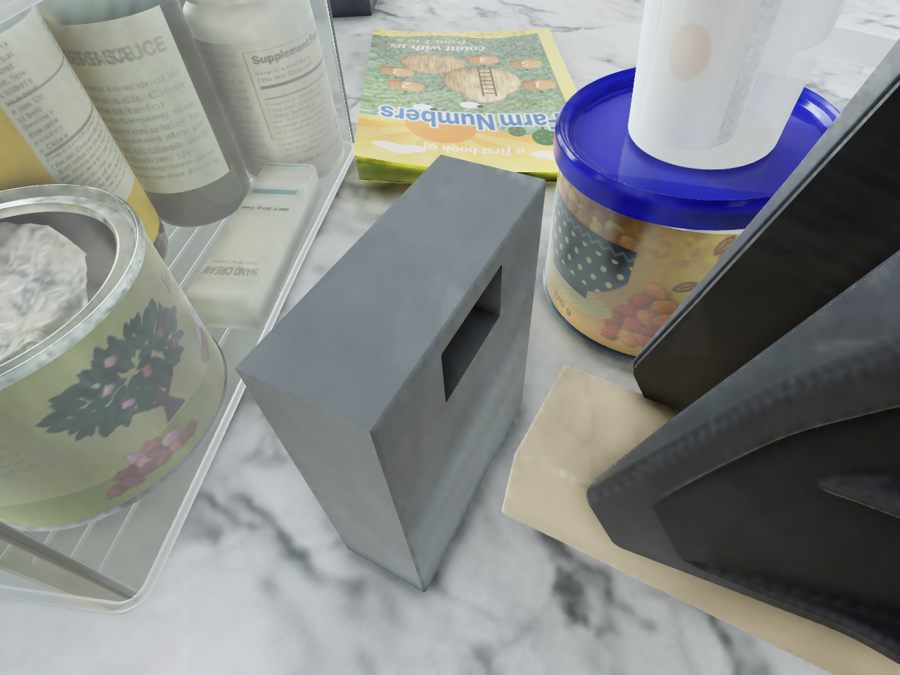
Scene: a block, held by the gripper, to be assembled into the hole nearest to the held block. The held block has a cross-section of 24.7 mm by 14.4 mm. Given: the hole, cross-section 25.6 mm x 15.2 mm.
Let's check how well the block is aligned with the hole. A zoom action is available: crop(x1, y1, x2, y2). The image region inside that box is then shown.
crop(280, 190, 760, 670)
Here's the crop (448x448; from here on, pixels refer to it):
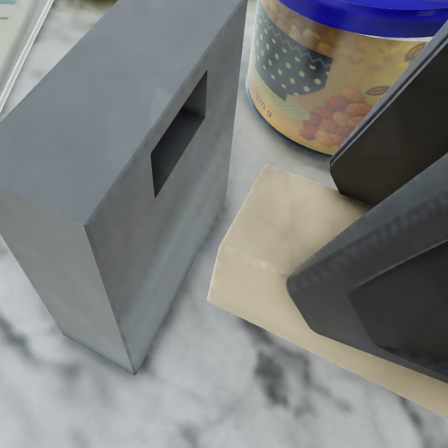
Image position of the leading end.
(237, 228)
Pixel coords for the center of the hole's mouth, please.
(181, 133)
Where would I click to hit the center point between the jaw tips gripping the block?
(318, 241)
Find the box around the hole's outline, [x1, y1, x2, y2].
[150, 68, 207, 199]
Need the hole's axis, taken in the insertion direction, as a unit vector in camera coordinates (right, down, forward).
[-0.88, -0.33, 0.33]
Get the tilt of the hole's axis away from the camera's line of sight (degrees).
73 degrees
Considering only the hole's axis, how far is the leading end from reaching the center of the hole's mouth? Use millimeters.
18.5 mm
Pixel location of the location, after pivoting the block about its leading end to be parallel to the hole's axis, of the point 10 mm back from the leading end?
(289, 250)
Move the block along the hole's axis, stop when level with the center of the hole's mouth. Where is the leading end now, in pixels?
(149, 191)
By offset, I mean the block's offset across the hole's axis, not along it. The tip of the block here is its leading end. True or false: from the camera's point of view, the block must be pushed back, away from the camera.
True
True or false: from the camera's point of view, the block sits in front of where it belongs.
True
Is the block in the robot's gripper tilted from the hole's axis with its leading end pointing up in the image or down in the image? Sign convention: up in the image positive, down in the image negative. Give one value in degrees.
0
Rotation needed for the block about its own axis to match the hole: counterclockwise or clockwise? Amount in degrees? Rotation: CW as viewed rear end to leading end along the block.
counterclockwise, 15 degrees
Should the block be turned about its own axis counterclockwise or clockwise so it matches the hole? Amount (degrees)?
counterclockwise, 15 degrees
